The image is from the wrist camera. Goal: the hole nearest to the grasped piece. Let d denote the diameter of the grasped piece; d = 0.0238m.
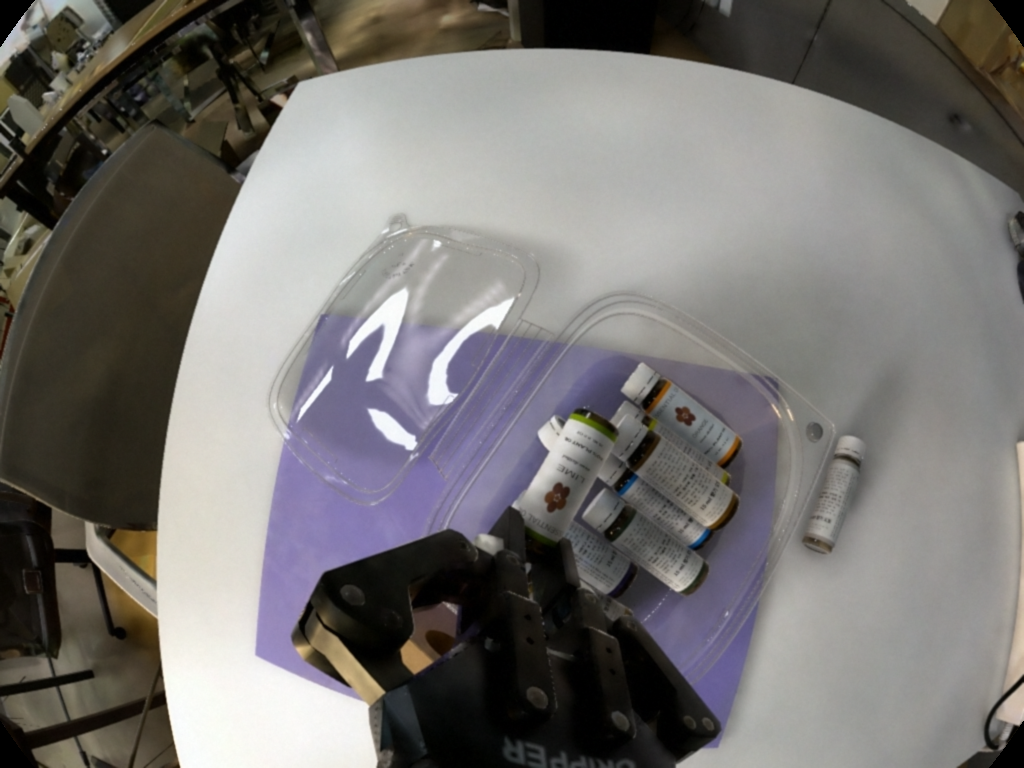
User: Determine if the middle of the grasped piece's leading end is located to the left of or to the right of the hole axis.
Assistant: right

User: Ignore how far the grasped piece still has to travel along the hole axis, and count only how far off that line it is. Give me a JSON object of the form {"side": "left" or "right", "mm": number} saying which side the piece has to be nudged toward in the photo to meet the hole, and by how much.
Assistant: {"side": "left", "mm": 1.5}

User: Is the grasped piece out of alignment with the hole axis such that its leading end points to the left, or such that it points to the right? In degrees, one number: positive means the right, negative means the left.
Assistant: +2

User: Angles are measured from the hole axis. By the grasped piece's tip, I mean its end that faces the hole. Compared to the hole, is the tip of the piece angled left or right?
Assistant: Right.

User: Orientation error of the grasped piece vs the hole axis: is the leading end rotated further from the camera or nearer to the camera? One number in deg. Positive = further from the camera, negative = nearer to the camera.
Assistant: +1

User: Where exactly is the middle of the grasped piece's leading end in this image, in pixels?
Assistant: (519, 555)

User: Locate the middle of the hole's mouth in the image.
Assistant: (451, 648)

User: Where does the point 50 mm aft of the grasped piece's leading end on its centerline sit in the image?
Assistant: (576, 458)

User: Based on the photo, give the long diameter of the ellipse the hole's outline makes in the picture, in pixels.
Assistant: 61 px

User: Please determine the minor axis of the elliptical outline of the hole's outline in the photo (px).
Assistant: 23 px

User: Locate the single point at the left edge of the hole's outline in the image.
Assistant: (426, 631)

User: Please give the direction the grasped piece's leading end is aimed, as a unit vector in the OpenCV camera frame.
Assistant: [-0.51, 0.84, -0.18]

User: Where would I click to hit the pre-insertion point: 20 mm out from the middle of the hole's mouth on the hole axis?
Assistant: (474, 615)

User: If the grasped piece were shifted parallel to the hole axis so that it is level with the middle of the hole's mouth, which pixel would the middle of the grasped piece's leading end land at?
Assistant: (455, 648)
